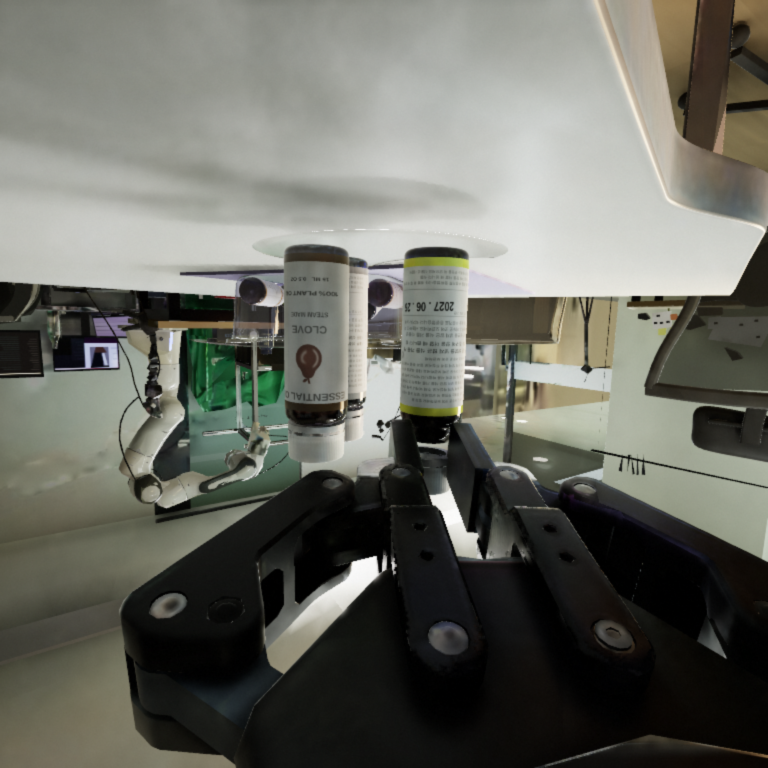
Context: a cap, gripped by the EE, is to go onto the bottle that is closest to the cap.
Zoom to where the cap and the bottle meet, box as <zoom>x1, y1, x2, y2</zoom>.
<zoom>380, 410, 490, 520</zoom>
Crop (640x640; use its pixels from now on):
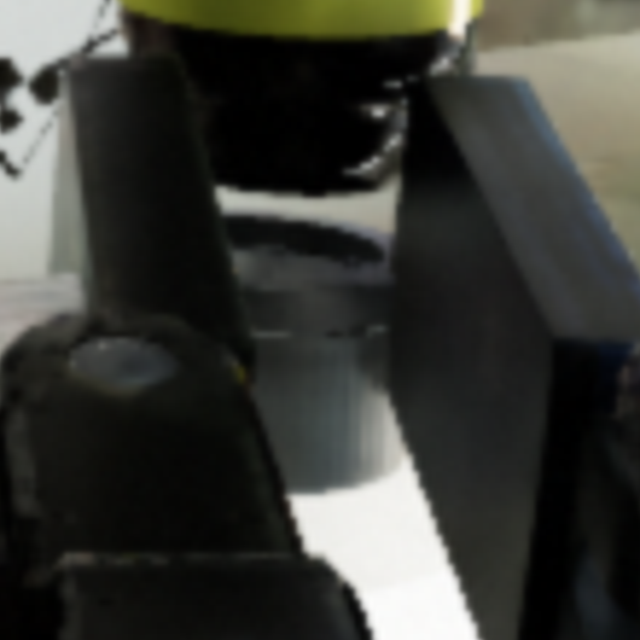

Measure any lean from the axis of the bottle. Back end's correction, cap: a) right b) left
a

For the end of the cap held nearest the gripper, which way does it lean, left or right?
left

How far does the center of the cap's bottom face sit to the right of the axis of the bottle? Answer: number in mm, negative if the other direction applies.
-2

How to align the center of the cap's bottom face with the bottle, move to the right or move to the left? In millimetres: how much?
Right, 2 mm

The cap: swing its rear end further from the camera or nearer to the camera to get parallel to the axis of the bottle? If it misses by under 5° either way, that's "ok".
ok
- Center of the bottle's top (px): (290, 165)
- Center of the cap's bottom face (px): (261, 243)
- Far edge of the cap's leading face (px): (263, 208)
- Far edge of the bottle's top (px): (291, 135)
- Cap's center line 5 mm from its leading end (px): (256, 317)
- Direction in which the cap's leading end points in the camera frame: [0.05, -0.99, -0.09]
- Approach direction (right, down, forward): [0.02, -0.99, -0.14]
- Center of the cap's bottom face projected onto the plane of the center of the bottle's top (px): (263, 165)
